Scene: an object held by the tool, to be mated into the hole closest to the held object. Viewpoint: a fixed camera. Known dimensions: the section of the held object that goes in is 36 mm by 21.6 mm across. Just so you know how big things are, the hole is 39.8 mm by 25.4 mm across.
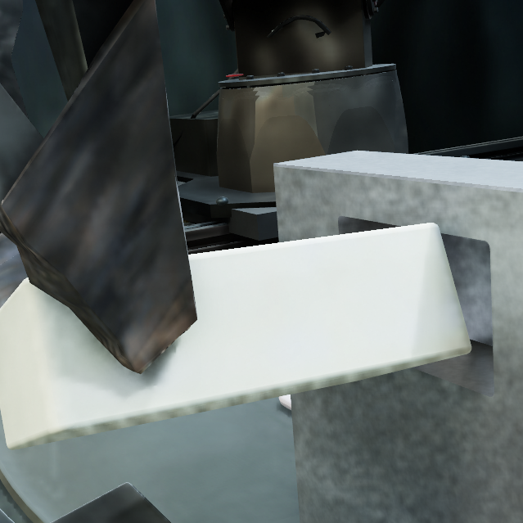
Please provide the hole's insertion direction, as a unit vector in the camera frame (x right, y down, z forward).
[0.92, -0.17, 0.36]
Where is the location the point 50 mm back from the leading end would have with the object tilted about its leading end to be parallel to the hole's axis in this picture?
[137, 367]
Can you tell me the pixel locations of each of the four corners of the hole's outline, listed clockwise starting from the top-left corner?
[337, 215], [489, 241], [494, 398], [345, 342]
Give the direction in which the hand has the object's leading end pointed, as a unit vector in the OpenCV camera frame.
[0.92, -0.12, 0.37]
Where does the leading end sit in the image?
[396, 307]
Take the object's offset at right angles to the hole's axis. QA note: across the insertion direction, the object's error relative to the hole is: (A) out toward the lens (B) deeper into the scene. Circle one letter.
B
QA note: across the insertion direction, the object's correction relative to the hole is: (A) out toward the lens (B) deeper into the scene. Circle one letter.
A
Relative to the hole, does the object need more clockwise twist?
Yes.
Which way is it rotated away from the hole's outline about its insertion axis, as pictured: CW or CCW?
CCW
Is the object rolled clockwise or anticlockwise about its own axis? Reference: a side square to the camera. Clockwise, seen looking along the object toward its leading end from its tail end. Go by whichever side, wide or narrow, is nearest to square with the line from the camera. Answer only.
Anticlockwise
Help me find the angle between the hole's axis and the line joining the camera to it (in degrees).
53°
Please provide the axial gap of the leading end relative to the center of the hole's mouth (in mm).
2 mm
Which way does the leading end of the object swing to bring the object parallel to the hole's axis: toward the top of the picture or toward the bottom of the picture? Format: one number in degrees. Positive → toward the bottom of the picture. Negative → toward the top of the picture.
-3
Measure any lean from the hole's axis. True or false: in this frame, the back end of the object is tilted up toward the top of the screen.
True
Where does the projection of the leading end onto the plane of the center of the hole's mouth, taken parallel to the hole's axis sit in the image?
[403, 305]
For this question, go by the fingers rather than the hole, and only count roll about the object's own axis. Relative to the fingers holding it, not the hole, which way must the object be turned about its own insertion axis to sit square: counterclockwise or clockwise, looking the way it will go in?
Clockwise
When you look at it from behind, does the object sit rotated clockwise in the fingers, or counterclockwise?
counterclockwise
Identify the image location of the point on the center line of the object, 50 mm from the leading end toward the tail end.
[135, 351]
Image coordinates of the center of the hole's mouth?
[408, 298]
